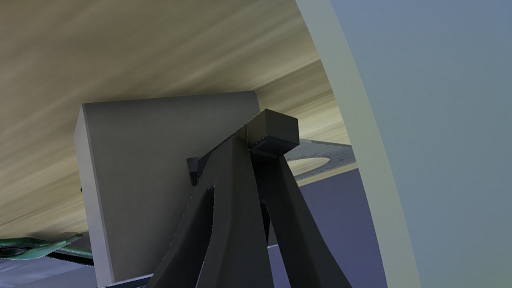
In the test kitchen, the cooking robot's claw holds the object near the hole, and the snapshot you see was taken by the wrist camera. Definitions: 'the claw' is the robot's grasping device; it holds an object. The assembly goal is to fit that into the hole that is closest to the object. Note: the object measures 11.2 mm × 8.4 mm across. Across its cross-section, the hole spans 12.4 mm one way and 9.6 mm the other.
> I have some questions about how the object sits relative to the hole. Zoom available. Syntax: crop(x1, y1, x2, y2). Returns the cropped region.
crop(150, 100, 290, 240)
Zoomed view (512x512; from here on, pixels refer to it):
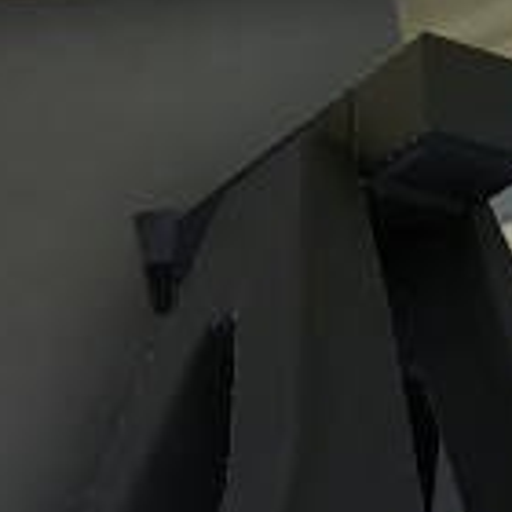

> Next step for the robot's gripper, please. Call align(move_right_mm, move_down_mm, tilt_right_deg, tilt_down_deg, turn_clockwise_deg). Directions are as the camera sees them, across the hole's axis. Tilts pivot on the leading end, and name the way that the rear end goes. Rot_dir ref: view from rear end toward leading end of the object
align(-0.5, -3.0, -11, 8, -17)

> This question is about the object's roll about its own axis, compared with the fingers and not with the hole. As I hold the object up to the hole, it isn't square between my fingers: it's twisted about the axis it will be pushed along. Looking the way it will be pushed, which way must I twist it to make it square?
Clockwise
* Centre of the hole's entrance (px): (207, 254)
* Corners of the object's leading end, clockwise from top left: (171, 220), (280, 245), (281, 331), (169, 308)
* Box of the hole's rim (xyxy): [131, 196, 280, 316]
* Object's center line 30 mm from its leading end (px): (420, 142)
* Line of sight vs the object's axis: 37 deg
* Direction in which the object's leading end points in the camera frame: [-0.56, 0.39, 0.73]

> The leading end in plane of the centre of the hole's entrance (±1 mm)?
No
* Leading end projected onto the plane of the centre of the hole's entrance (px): (211, 287)
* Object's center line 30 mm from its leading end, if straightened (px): (354, 178)
